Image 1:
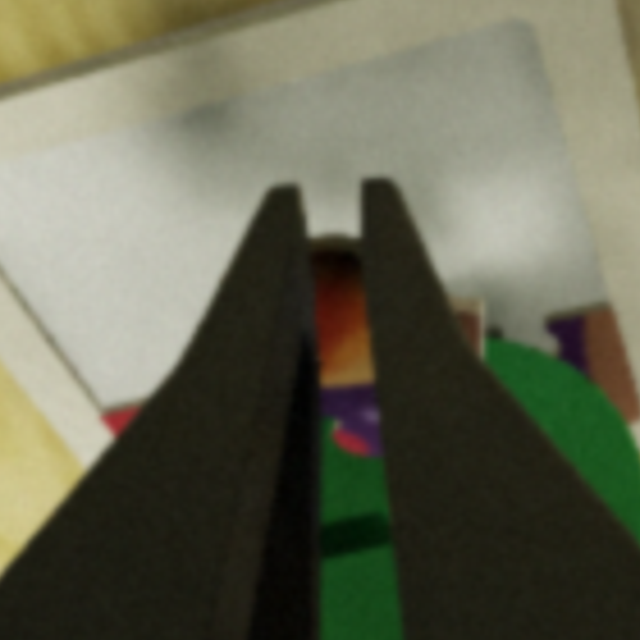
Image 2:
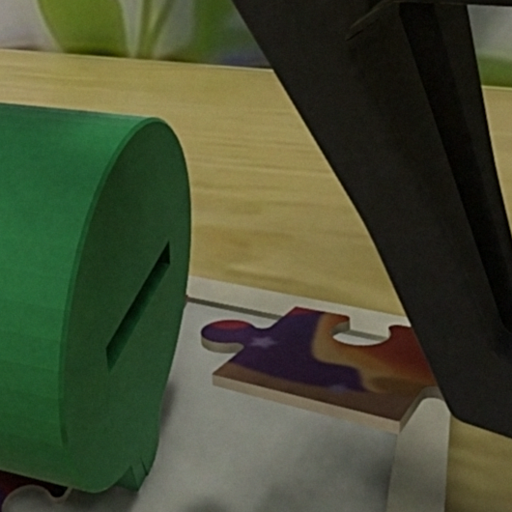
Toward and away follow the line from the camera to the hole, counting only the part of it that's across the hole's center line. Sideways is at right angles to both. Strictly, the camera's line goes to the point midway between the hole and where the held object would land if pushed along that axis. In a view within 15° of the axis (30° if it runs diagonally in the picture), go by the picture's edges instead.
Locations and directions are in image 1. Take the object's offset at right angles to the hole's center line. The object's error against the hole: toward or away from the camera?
Away
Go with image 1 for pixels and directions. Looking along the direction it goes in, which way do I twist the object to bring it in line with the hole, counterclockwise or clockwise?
Twist it 13° counterclockwise.
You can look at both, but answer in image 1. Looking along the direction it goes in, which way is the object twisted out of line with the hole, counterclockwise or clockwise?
It's twisted 13° clockwise out of line.
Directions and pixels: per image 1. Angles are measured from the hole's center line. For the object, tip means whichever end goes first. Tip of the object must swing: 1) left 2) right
2
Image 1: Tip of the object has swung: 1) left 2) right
1
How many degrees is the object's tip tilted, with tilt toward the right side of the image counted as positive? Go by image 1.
-10°
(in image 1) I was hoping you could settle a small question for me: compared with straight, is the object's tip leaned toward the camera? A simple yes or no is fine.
No
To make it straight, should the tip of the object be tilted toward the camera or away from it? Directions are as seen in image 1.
The tip should be tilted 16° toward the camera.
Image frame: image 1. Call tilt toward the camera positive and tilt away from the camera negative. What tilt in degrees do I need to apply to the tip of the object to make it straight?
+16°
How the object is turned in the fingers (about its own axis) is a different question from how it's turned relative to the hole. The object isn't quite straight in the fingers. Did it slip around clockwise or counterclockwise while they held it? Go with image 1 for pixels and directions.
It slipped around clockwise, 11 degrees.
